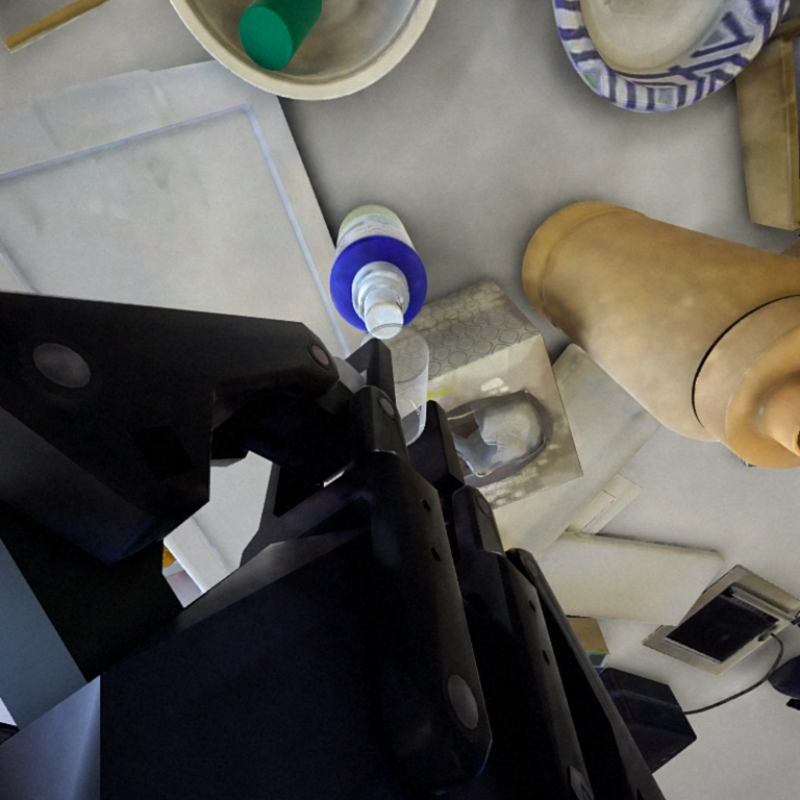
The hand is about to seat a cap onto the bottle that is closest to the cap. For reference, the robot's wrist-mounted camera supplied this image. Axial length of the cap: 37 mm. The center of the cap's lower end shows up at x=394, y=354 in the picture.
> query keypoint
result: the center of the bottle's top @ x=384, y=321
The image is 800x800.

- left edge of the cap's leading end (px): x=360, y=358
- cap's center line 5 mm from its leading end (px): x=393, y=362
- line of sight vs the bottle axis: 19°
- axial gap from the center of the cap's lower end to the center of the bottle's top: 45.4 mm
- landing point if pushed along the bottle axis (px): x=386, y=312
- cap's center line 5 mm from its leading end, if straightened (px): x=395, y=360
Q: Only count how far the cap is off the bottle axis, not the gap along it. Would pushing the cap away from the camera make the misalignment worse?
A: No
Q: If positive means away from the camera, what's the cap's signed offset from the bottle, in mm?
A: -3.7 mm
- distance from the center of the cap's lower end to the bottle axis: 4.0 mm
